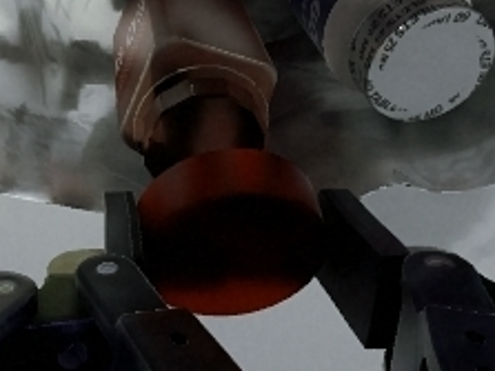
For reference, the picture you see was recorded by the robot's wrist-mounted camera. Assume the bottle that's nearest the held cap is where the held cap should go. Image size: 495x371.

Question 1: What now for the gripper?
Swing the held cap's tail end 5 deg towards the camera, pivoting on its leading end. Shift the held cap 7.5 mm away from the camera. Then guide it straight on.
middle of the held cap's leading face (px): x=223, y=217
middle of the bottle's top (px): x=206, y=150
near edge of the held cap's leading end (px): x=205, y=150
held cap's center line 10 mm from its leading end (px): x=229, y=247
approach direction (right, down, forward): [0.01, -0.62, 0.78]
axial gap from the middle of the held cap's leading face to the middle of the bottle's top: 41.7 mm
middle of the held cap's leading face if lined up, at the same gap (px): x=229, y=240
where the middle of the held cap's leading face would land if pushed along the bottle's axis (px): x=200, y=129
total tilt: 5 deg
